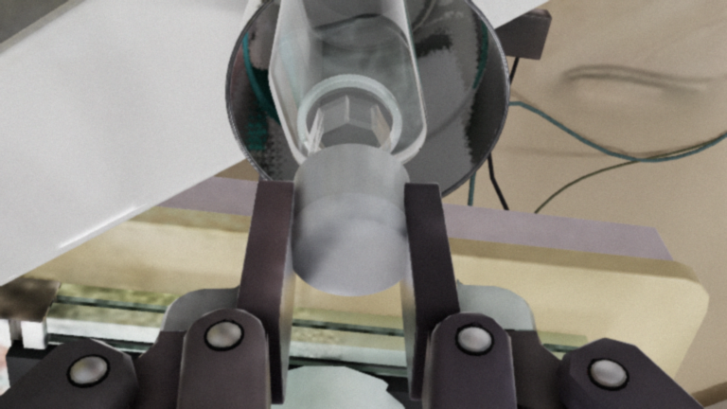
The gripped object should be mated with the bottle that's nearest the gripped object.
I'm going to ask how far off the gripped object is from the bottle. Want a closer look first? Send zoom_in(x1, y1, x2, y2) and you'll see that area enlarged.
zoom_in(210, 60, 480, 330)
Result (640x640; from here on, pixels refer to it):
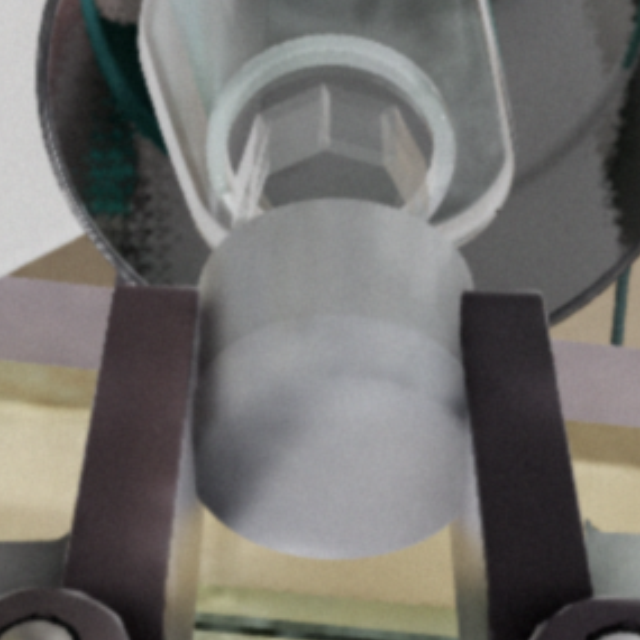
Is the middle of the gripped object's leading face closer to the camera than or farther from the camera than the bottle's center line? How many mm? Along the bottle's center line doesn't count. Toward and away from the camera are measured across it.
2.8 mm closer
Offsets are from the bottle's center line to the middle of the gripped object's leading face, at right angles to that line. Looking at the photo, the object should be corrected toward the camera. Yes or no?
No
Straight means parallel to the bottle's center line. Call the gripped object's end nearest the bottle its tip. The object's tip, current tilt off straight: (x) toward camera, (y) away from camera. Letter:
x
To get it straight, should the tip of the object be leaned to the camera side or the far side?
Lean it 12° to the far side.
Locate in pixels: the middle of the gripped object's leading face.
(336, 297)
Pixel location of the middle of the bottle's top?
(330, 223)
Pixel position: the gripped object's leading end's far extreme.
(336, 388)
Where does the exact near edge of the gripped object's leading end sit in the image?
(335, 195)
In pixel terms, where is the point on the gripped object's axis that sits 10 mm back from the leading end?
(335, 386)
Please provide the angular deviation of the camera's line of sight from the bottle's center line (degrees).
31
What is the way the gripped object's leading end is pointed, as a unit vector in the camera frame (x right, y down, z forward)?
[-0.01, -0.73, 0.68]
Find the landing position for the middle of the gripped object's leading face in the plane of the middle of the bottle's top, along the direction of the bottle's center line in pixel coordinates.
(335, 197)
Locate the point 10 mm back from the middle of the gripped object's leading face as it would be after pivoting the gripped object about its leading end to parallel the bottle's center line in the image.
(336, 366)
